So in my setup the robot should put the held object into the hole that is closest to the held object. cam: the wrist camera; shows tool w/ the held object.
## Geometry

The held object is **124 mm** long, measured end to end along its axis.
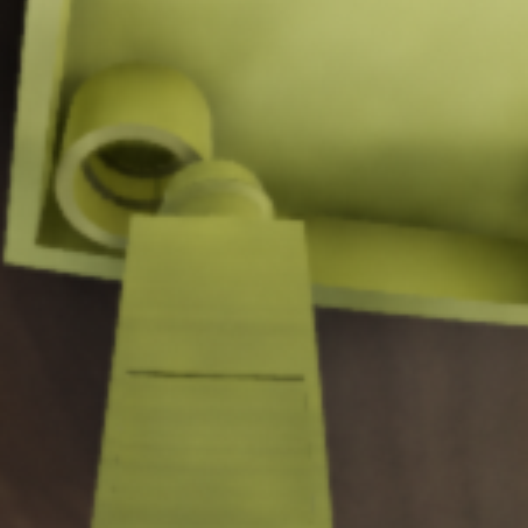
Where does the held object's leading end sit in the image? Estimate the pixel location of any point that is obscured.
(213, 199)

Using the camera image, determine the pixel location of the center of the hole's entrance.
(133, 190)

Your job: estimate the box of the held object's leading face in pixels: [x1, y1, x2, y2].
[163, 157, 264, 238]

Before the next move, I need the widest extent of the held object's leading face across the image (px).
102 px

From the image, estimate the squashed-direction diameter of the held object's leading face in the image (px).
80 px

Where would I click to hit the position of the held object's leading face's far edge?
(211, 238)

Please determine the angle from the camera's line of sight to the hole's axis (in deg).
36°

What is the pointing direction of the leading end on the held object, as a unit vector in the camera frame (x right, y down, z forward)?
[0.08, -0.47, 0.88]

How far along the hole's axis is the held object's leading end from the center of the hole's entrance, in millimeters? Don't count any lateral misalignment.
0.7 mm

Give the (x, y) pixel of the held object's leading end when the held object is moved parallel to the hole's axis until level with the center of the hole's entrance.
(213, 197)

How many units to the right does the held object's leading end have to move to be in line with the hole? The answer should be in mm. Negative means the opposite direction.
-16.4

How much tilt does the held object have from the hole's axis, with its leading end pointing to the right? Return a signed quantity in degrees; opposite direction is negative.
+1
